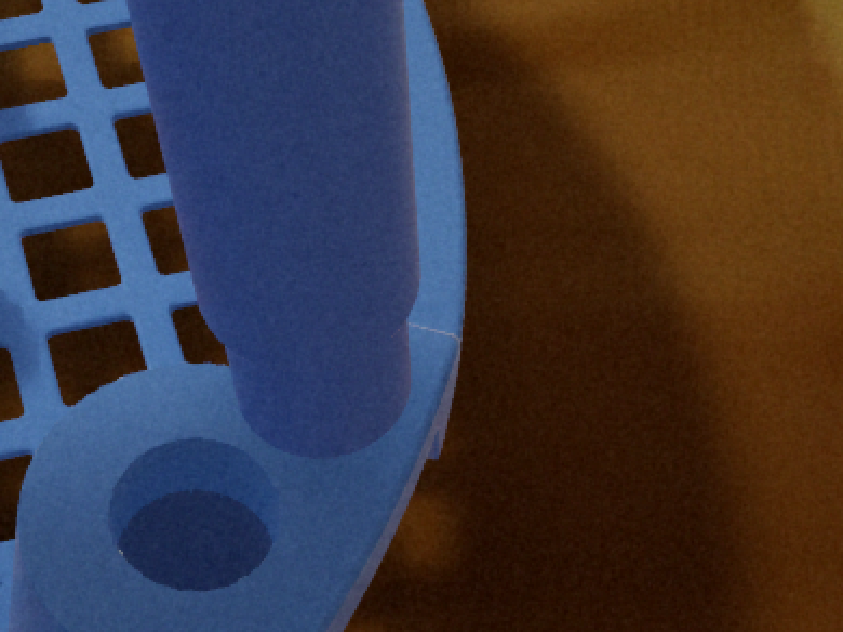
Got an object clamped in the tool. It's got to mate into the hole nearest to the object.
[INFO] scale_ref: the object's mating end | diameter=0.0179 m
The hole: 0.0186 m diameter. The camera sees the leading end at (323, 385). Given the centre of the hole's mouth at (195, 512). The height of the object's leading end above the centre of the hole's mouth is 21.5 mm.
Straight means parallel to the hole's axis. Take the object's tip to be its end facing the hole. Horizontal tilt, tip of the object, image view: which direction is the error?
Right
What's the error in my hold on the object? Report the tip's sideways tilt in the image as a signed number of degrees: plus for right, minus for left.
7°
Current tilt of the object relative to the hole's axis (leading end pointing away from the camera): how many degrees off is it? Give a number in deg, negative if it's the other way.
+1
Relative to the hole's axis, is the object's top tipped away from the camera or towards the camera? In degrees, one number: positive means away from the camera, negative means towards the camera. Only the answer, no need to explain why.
-1
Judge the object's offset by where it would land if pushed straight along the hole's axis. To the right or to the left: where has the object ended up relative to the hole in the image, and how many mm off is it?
To the right, 13 mm
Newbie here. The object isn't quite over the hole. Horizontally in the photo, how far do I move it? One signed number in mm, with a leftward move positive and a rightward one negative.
+13 mm
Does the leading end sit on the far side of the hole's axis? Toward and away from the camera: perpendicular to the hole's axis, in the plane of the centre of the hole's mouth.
yes
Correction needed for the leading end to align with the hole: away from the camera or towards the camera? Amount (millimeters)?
4 mm towards
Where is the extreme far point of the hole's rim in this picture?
(201, 438)
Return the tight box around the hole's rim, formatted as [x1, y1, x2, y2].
[109, 438, 280, 590]
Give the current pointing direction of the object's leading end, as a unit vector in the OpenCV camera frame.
[0.11, 0.55, 0.83]
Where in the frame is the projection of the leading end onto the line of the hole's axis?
(195, 412)
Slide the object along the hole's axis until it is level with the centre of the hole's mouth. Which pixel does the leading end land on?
(312, 487)
